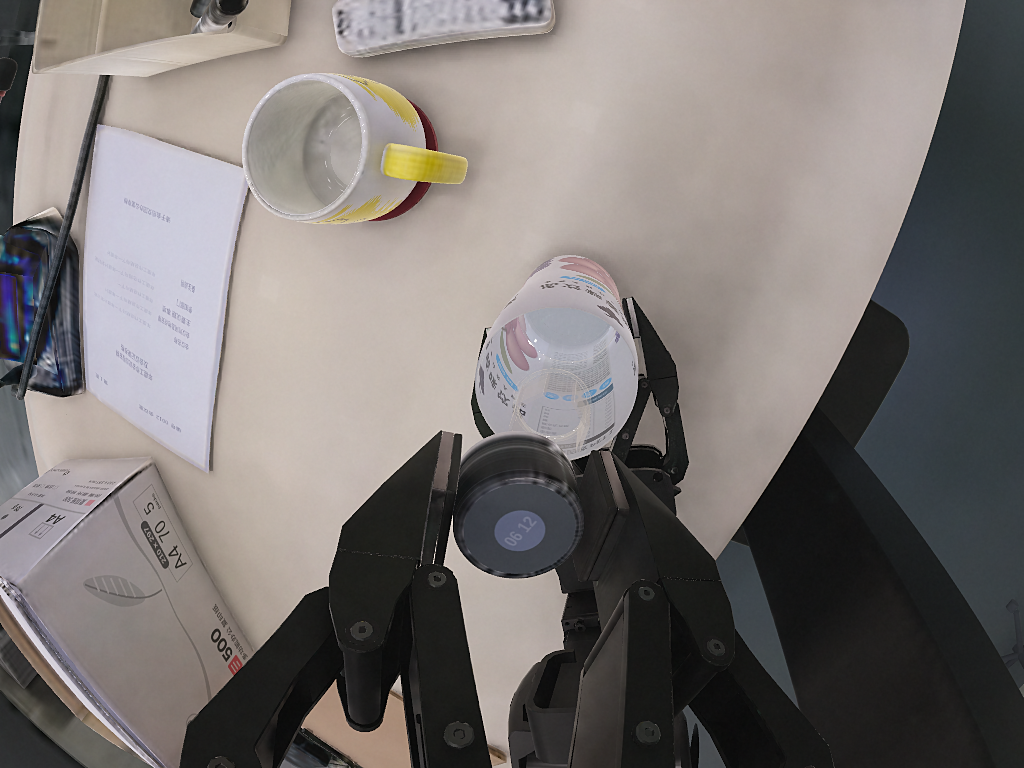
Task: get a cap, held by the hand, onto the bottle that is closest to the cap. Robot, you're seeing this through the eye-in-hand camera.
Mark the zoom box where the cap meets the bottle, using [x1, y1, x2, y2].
[400, 320, 660, 580]
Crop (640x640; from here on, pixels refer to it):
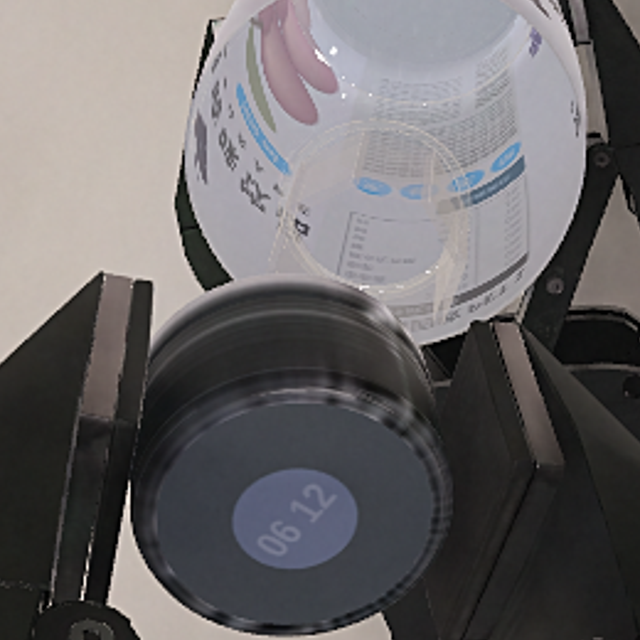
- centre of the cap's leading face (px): (280, 408)
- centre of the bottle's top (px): (365, 269)
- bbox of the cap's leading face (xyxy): [129, 271, 429, 529]
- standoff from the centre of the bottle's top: 36.1 mm
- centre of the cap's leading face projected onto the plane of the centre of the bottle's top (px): (321, 255)

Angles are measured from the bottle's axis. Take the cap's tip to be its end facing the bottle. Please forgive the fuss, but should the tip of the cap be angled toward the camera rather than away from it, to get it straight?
Yes

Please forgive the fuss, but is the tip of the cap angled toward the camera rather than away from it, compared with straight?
No

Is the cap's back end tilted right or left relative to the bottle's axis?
right

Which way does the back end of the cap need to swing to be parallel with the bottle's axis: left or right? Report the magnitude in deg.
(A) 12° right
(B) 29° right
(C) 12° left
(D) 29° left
C

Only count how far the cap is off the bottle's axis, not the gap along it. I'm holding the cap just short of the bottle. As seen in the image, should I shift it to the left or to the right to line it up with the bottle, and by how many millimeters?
To the right, 5.9 mm
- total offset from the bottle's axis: 6.0 mm
